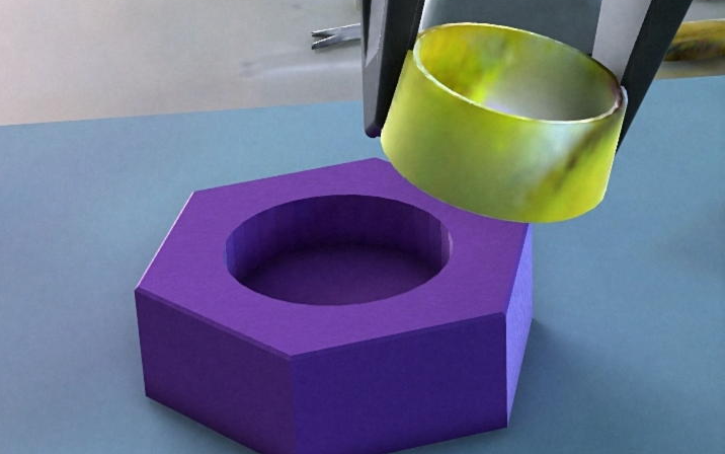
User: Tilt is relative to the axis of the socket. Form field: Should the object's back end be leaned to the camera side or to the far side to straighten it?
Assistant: The back end should be leaned 2° to the far side.
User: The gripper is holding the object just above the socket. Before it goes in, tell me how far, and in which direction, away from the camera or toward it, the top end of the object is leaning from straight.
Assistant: 2 degrees, toward the camera
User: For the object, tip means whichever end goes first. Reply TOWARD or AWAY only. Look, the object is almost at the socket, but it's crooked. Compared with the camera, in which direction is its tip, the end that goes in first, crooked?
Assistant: AWAY
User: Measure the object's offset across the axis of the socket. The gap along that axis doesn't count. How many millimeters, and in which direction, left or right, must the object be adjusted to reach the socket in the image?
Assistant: 27 mm, left
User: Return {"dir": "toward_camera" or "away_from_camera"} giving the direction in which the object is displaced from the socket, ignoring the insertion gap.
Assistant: {"dir": "toward_camera"}
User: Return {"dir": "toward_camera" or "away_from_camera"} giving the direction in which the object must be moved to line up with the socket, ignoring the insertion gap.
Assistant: {"dir": "away_from_camera"}
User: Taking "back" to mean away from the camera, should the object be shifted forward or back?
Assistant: back
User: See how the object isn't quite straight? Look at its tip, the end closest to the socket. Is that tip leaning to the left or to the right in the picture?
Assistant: Left
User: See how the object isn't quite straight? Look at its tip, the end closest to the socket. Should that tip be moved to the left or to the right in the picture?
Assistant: Right
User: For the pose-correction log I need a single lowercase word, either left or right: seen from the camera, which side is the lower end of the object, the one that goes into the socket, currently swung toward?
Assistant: left
